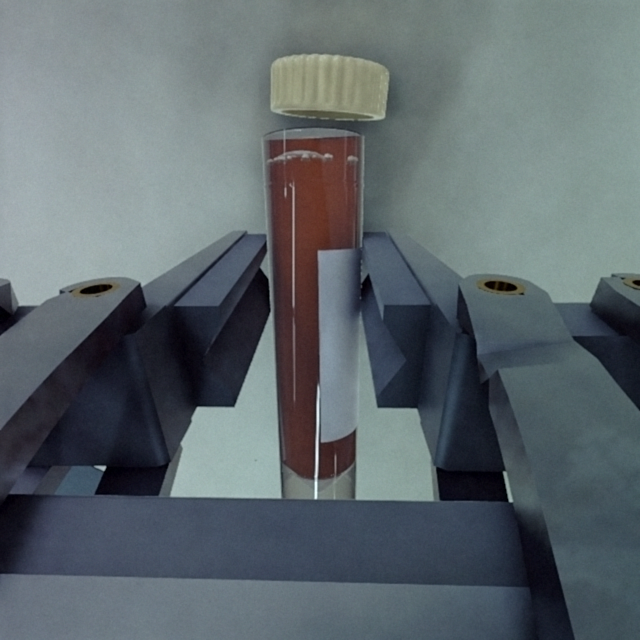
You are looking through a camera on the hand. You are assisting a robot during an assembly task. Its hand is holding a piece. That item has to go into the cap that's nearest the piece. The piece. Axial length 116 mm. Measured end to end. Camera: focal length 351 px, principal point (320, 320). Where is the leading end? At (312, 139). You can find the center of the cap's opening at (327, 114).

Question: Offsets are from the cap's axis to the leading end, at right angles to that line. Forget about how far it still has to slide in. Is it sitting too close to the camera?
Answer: Yes
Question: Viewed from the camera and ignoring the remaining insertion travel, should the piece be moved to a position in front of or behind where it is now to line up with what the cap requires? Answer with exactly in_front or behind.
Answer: behind
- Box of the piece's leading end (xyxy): [261, 125, 363, 149]
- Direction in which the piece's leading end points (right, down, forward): [-0.01, -0.96, -0.27]
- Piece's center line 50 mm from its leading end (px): (315, 317)
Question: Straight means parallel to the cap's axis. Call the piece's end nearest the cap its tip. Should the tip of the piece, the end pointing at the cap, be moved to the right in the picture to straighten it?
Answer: Yes
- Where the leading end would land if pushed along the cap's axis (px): (314, 107)
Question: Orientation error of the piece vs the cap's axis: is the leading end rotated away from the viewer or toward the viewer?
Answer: Away
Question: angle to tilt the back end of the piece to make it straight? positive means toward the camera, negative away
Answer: -10°
